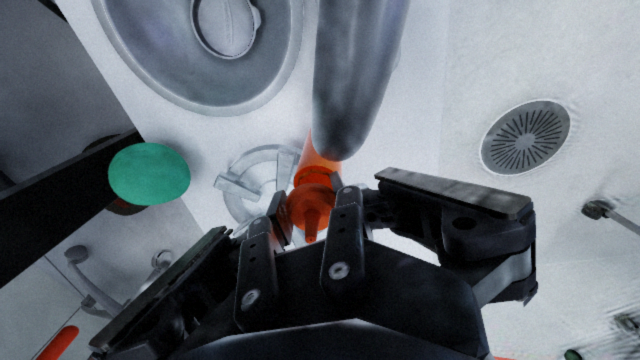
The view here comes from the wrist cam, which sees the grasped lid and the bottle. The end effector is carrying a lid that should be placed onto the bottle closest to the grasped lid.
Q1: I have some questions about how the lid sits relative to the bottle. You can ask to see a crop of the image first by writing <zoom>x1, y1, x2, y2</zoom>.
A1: <zoom>230, 140, 360, 270</zoom>
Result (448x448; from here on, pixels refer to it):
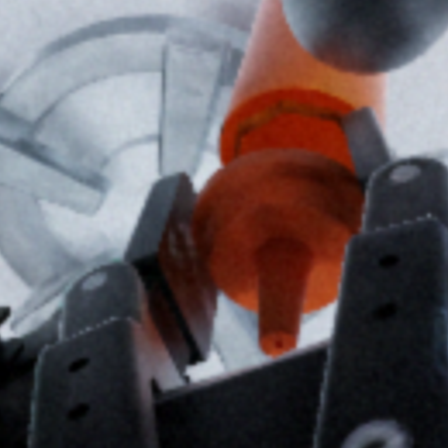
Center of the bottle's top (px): (298, 168)
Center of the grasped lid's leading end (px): (284, 221)
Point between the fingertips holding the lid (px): (276, 184)
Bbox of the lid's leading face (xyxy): [193, 144, 375, 288]
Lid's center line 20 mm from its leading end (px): (286, 293)
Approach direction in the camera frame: [0.05, -0.53, 0.85]
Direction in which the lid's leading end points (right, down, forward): [-0.04, -0.53, 0.85]
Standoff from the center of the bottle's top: 13.7 mm
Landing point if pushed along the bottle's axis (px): (289, 180)
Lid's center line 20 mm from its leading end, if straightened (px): (275, 293)
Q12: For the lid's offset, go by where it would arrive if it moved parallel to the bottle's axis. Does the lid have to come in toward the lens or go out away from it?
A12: in
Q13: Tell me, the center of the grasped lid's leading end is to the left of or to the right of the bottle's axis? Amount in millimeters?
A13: 1.6 mm left
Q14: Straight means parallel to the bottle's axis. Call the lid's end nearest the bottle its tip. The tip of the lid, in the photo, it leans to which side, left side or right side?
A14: left
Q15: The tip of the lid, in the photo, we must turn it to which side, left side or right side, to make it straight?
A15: right
